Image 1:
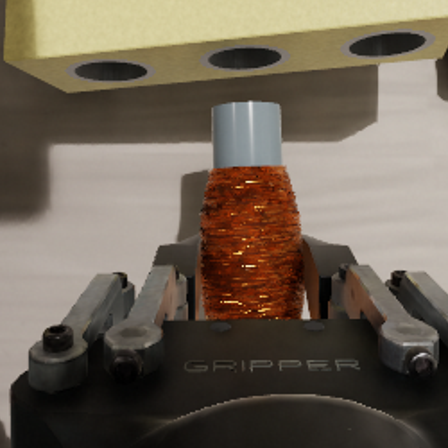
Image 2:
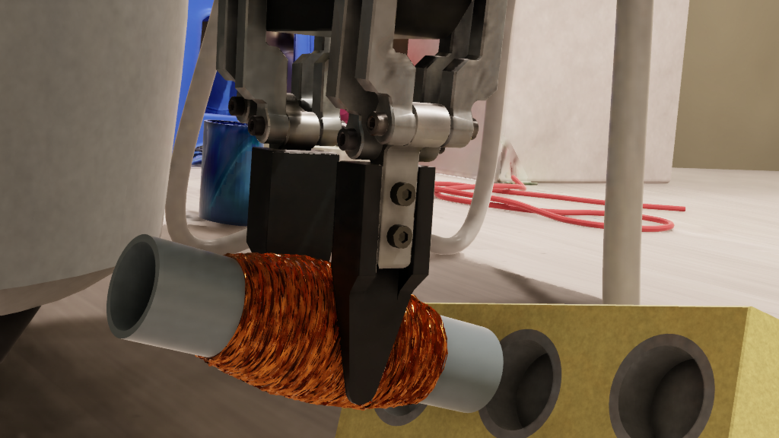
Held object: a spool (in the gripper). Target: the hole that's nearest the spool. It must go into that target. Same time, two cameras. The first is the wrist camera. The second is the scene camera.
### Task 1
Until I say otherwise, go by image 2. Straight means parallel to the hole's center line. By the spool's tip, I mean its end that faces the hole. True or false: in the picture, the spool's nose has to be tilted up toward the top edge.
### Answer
False
